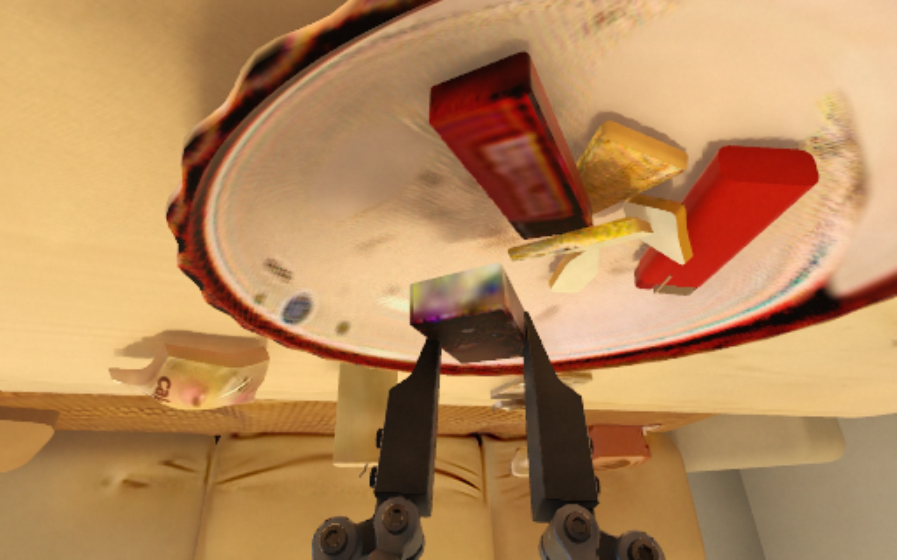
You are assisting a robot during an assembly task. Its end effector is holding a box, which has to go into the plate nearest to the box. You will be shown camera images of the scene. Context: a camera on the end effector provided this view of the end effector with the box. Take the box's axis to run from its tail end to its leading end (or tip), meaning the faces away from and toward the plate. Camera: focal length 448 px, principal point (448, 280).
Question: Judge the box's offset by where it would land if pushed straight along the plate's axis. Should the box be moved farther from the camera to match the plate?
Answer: Yes
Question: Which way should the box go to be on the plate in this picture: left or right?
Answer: right
